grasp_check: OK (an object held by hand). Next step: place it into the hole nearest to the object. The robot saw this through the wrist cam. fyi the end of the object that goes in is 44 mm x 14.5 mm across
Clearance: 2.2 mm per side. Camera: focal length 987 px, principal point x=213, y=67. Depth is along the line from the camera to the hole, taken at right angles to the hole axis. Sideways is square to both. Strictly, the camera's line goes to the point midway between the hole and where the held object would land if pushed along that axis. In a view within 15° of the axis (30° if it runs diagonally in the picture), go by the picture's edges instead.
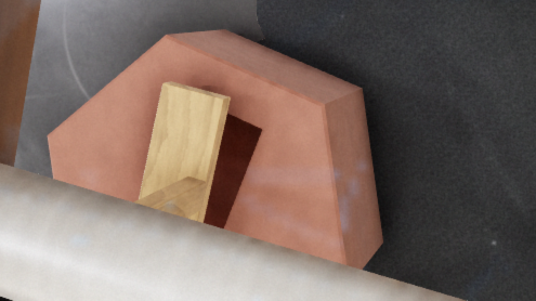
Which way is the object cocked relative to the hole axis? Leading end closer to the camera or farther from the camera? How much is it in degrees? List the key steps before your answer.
Leading end at x=180, y=183
10 mm back along its center line: x=164, y=191
If it were straight, that would be at x=162, y=191
The difference has a component of 1.1 px closer to the camera
At about 4.22 px/mm, that's 1.1 / 4.22 = 0.3 mm
Its tail end leans asin(0.3 / 10) = 2° that way, so its leading end points farther from the camera
Final answer: farther, 2°
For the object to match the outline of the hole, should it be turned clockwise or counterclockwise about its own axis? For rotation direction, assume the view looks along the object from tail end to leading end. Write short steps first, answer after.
Across its leading end, its midline runs from x=160, y=276 to x=200, y=89
Matched to the hole, that would run from x=147, y=270 to x=214, y=94
So it's rolled about 9° counterclockwise
Final answer: clockwise
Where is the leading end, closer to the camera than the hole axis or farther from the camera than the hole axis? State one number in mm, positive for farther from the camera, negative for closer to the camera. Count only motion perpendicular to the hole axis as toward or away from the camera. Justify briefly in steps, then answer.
Leading end at x=180, y=183, hole at x=189, y=207
Gap along the axis ≈ 7.3 mm
Pushed straight in, it lands at x=192, y=178
Its miss has a component of 15.3 px closer to the camera
Scale that way ≈ 3.95 px/mm
Offset = 15.3 / 3.95 = 3.9 mm
Final answer: -3.9
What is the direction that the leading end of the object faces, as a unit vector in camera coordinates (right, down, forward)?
[0.32, -0.06, 0.95]
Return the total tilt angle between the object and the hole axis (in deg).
2°
